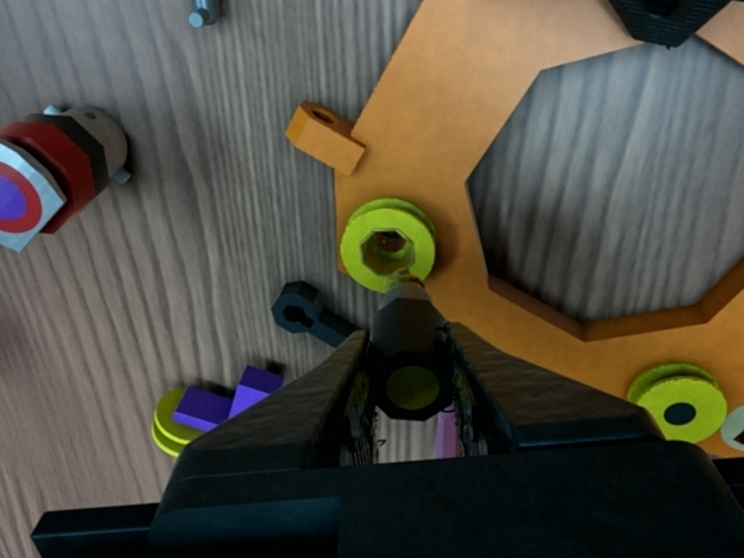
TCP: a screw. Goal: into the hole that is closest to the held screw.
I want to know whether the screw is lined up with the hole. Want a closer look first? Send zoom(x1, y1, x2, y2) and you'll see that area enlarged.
zoom(300, 170, 530, 400)
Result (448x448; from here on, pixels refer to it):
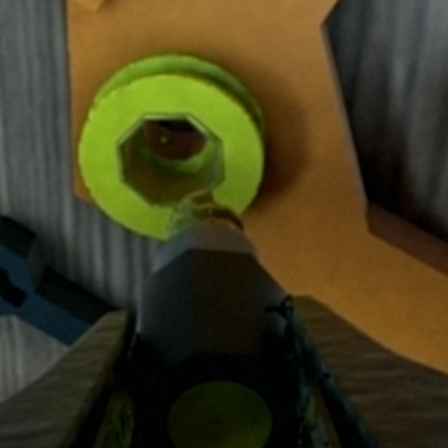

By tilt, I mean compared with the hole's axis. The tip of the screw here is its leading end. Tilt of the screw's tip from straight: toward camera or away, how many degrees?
Away, 4°

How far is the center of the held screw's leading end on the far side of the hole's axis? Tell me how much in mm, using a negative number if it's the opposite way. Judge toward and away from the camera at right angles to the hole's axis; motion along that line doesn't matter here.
-6.0

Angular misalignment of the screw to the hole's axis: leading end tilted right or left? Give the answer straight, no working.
left

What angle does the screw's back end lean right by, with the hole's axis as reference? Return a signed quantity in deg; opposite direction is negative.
6
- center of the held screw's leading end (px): (204, 220)
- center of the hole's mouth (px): (170, 162)
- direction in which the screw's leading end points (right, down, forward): [0.01, -0.46, 0.89]
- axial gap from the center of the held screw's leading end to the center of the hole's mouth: 28.4 mm
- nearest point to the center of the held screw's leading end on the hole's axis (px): (152, 242)
